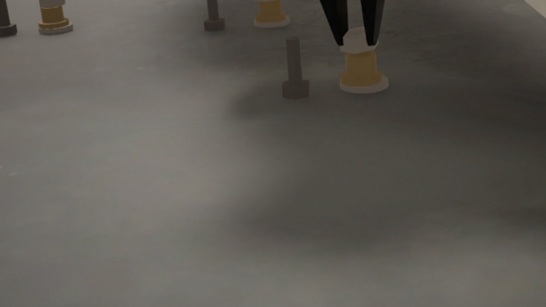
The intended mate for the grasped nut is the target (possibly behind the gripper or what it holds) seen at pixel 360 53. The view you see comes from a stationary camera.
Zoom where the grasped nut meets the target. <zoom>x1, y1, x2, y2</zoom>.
<zoom>310, 0, 410, 100</zoom>
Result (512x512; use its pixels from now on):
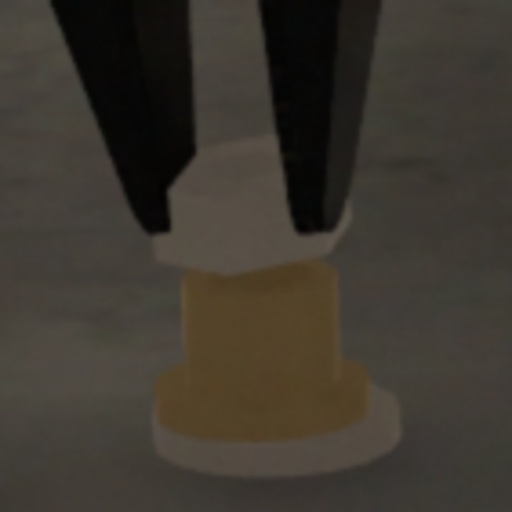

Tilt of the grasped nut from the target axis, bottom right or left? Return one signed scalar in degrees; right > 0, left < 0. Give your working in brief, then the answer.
Bottom at [253, 241]
10 mm back along its center line: [236, 90]
If it were straight, that would be at [249, 86]
The difference has a component of 13.2 px left
At about 15.97 px/mm, that's 13.2 / 15.97 = 0.8 mm
Its tail end leans asin(0.8 / 10) = 5° that way, so its bottom points right
Answer: 5

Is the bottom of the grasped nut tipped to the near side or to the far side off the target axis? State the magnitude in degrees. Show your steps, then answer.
If it were straight, the grasped nut would be seen about 75° from end-on
It's seen about 72° from end-on
Its tail end leans 75 - 72 = 3° to the near side, so its bottom points to the far side
Answer: far side, 3°

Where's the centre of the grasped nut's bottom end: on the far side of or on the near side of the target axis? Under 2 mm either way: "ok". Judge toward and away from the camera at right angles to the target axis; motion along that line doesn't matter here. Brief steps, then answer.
Bottom at [253, 241], target at [259, 274]
Gap along the axis ≈ 2.1 mm
Pushed straight on, it lands at [254, 273]
Its miss has a component of 1.3 px to the far side
Scale that way ≈ 4.13 px/mm
Offset = 1.3 / 4.13 = 0.3 mm
Answer: ok

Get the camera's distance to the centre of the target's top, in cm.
27.3 cm
